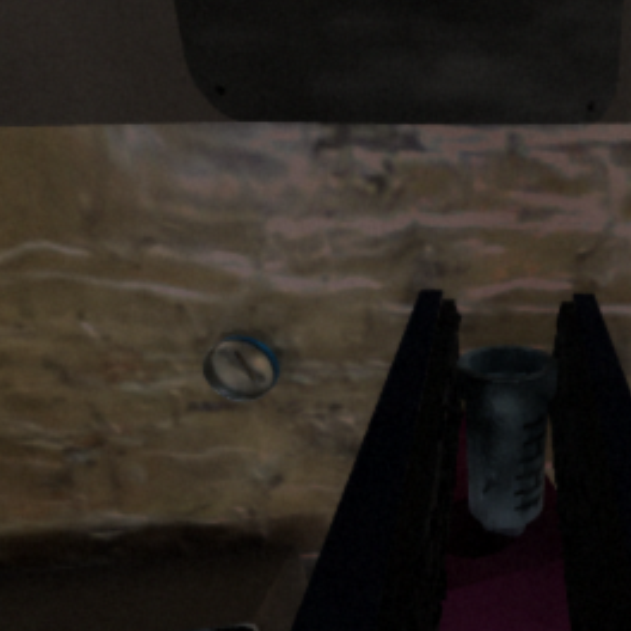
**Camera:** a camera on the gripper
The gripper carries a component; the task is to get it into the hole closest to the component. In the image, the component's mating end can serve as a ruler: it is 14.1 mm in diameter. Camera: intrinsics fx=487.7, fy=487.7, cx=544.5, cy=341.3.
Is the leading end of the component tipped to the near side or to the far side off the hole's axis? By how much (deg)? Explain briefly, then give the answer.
If it were straight, the component would be seen about 50° from end-on
It's seen about 50° from end-on
Its tail end leans 50 - 50 = 0°
So: 0°

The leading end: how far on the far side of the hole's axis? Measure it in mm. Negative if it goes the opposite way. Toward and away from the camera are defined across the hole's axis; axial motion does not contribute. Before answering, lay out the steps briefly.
Leading end at (506, 524), hole at (476, 524)
Gap along the axis ≈ 1.5 mm
Pushed straight in, it lands at (506, 530)
Its miss has a component of 7.9 px to the near side
Scale that way ≈ 3.56 px/mm
Offset = 7.9 / 3.56 = 2.2 mm
So: -2.2
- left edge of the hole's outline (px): (431, 527)
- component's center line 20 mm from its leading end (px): (506, 431)
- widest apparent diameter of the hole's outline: 91 px
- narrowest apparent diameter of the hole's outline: 61 px
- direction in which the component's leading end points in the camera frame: [-0.03, 0.94, 0.33]
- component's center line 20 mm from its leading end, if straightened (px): (505, 431)
